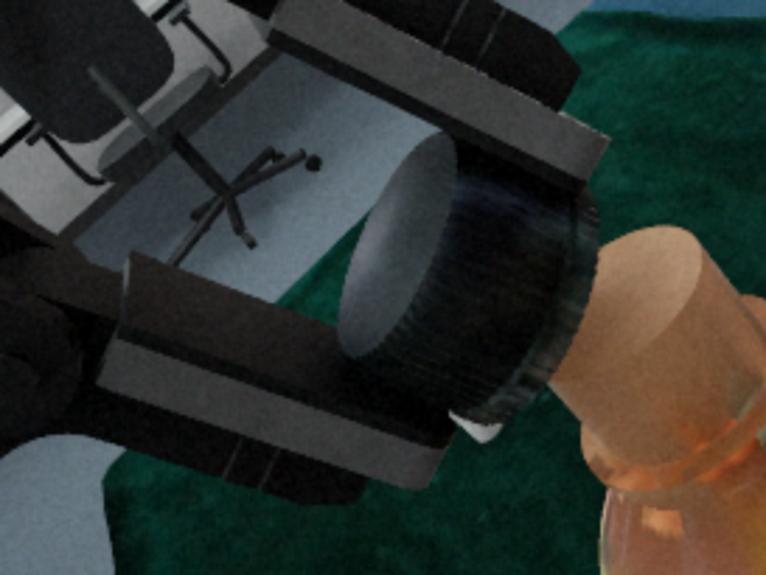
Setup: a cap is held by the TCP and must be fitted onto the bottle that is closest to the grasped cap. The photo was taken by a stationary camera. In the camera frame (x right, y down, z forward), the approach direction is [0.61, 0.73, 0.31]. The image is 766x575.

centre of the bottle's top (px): (611, 299)
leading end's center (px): (523, 298)
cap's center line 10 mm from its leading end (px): (449, 266)
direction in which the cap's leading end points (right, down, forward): [0.85, 0.41, 0.32]
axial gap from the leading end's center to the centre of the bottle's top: 9 mm
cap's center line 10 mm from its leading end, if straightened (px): (471, 237)
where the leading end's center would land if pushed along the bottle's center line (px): (567, 349)
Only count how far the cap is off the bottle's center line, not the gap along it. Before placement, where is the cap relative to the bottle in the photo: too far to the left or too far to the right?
It's too far to the left.
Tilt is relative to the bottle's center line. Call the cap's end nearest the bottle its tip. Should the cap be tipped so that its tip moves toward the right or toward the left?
Its tip should move toward the left.
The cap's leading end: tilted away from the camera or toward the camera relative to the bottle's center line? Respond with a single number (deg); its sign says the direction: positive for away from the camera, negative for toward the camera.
1
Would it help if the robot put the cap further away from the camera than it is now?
Yes
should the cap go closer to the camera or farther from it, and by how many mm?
farther from the camera, 2 mm
